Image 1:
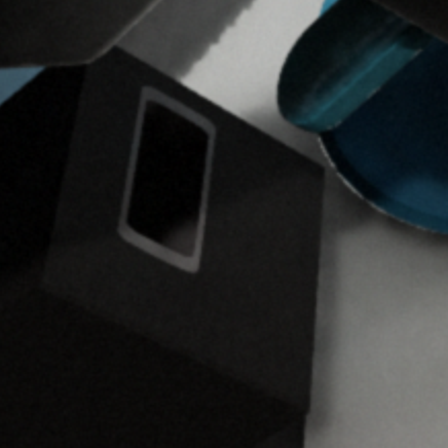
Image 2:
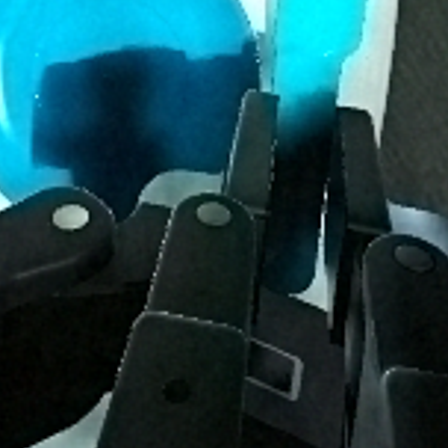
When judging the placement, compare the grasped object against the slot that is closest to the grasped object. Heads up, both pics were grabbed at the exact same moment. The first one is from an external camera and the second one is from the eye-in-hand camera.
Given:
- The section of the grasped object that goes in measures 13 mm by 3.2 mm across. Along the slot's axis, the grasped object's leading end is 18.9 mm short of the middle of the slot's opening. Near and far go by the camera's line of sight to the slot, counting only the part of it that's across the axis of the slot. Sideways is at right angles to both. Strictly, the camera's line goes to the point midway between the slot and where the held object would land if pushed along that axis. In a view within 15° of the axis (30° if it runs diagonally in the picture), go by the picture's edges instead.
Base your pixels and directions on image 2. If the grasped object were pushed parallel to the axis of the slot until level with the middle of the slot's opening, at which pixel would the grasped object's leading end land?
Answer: (259, 358)
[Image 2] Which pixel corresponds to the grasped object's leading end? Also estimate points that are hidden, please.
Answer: (281, 290)
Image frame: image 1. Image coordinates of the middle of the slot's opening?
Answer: (169, 177)
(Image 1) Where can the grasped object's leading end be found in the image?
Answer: (286, 109)
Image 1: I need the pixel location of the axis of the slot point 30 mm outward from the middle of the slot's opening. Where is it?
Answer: (352, 43)
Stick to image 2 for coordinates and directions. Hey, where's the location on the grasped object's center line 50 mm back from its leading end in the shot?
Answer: (305, 74)
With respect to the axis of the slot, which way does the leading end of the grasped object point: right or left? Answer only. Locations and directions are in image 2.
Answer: right
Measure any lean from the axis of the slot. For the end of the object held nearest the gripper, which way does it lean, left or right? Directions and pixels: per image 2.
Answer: left
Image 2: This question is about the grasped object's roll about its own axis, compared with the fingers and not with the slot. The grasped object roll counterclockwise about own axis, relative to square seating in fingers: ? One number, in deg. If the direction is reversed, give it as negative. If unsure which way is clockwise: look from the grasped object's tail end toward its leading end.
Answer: -1
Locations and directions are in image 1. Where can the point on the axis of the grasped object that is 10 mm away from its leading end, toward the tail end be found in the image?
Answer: (348, 51)
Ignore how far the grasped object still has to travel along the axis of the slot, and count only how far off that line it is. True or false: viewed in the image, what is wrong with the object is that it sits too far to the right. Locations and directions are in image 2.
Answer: True
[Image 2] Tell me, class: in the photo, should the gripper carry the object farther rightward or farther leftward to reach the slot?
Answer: It should carry it farther leftward.
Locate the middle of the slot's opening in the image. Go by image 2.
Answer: (251, 358)
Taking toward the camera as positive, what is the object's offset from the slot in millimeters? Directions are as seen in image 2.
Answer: -1 mm
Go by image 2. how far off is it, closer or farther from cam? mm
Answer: farther, 1 mm
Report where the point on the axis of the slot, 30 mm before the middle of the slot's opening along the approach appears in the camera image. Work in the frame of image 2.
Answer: (287, 247)
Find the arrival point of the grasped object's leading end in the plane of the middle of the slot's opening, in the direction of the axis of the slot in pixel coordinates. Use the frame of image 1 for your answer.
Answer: (174, 190)
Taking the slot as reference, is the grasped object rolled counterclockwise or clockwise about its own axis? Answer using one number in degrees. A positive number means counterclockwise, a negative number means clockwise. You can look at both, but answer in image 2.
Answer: +5
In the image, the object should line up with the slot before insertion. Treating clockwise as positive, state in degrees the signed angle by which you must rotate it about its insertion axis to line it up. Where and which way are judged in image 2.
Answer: +5°
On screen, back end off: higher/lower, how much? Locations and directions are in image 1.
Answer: Higher, 6°
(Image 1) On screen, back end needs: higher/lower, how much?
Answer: Lower, 6°
